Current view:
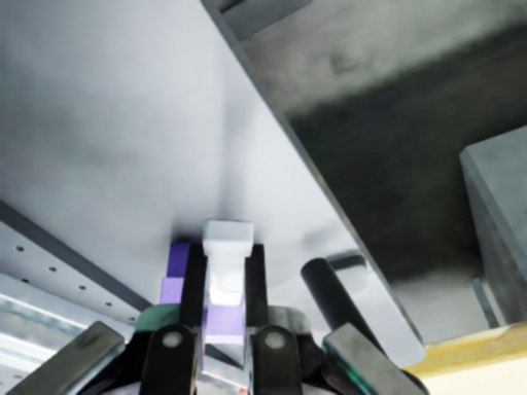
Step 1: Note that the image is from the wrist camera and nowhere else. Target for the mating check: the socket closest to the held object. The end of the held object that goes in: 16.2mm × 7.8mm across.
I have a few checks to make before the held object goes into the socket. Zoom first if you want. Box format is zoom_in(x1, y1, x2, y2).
zoom_in(170, 220, 280, 330)
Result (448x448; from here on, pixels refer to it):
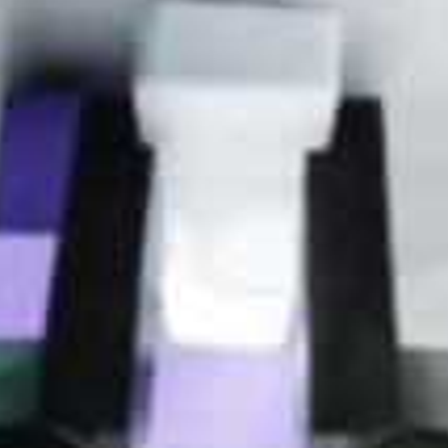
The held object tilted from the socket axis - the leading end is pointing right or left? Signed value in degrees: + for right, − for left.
0.7
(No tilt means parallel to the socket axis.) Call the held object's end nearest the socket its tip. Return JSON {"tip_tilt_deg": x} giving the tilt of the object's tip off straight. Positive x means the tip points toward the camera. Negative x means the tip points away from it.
{"tip_tilt_deg": -9.2}
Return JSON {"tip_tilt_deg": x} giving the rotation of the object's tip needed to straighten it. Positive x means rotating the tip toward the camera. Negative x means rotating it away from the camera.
{"tip_tilt_deg": 9.2}
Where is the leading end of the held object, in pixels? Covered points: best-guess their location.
[229, 314]
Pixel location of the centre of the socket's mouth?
[212, 312]
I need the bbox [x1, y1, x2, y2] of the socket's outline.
[147, 280, 275, 345]
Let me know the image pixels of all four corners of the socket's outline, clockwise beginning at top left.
[151, 280], [275, 283], [273, 345], [147, 342]
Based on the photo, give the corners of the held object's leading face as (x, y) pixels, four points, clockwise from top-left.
[174, 285], [286, 287], [284, 344], [171, 342]
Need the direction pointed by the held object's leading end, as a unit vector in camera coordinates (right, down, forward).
[-0.09, 0.37, 0.92]
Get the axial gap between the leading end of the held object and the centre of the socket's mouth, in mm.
0.9 mm
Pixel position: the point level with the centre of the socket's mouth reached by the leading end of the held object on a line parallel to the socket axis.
[229, 316]
